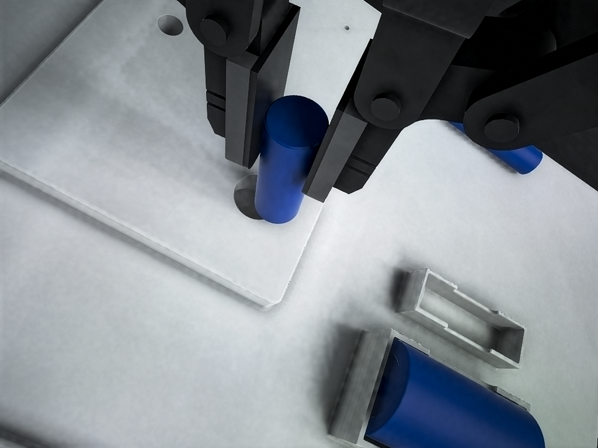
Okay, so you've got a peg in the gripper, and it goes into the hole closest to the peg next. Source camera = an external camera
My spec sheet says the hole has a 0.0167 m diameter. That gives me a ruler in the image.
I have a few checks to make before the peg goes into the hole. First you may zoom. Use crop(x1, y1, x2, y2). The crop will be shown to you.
crop(160, 50, 390, 280)
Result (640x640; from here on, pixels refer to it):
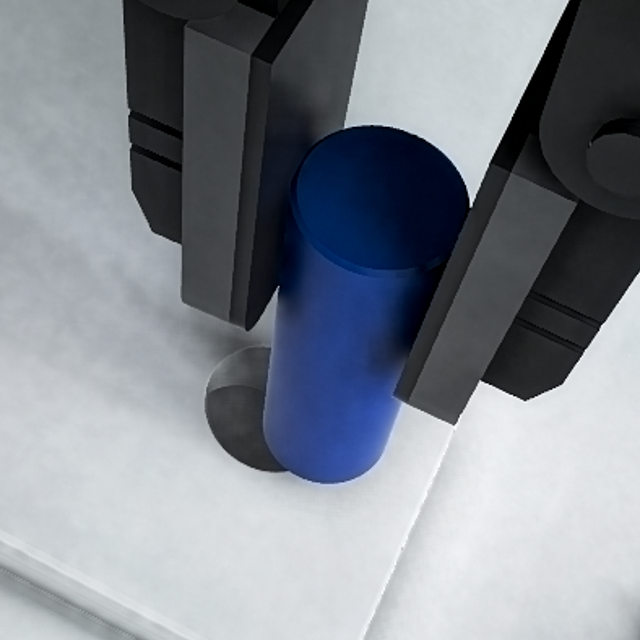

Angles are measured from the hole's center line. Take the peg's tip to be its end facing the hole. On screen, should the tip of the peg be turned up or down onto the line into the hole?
up

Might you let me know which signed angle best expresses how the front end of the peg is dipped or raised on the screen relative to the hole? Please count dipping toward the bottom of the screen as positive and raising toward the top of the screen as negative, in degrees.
+4°

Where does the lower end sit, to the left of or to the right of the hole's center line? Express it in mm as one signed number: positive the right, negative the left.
6.5

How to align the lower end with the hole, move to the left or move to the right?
left

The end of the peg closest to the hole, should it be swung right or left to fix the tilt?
It should be swung left.

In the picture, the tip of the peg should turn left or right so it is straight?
left

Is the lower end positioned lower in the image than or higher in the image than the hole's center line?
lower

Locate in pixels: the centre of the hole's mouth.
(270, 408)

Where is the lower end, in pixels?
(326, 426)

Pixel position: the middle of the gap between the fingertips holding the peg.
(369, 254)

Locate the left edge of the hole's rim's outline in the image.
(205, 399)

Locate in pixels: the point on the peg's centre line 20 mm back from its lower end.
(344, 352)

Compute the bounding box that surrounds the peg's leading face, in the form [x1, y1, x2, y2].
[262, 369, 388, 485]

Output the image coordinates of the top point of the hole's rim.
(272, 347)

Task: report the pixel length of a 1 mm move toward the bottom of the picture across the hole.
7.3

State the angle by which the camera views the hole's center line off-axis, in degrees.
26

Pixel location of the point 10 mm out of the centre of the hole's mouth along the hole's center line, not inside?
(293, 379)

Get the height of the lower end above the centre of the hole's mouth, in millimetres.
3.0

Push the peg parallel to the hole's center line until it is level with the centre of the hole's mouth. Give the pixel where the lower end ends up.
(318, 434)
